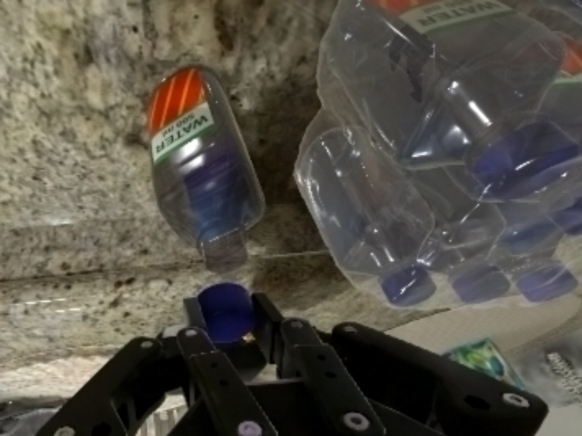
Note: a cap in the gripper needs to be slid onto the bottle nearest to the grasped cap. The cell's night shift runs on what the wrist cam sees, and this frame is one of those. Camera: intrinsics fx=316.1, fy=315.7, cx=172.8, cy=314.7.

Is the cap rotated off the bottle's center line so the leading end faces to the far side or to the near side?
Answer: Far side
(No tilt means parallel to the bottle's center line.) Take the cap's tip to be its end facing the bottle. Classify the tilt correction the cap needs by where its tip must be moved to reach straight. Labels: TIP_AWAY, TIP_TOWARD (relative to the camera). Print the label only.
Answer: TIP_TOWARD
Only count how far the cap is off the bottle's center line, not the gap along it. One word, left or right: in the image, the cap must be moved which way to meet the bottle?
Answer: right
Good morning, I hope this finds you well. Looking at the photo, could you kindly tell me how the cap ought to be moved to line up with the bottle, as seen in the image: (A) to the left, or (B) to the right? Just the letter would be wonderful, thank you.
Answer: B
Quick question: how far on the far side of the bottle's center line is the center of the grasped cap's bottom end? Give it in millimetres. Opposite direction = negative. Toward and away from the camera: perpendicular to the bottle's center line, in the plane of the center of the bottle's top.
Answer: 0.4
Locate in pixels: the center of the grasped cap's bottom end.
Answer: [221, 302]
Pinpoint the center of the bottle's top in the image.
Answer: [226, 260]
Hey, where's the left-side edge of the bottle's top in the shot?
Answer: [205, 265]
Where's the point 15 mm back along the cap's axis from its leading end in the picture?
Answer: [226, 323]
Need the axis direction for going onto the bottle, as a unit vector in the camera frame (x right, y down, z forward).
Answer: [-0.12, -0.86, 0.49]
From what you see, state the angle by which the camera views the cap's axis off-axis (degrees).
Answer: 50°
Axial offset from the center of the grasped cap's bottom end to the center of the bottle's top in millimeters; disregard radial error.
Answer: 26.7 mm
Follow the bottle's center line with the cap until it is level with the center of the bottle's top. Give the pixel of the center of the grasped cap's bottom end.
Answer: [213, 264]
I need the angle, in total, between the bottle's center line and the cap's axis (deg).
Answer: 10°
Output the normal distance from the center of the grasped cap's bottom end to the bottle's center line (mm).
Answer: 8.1 mm
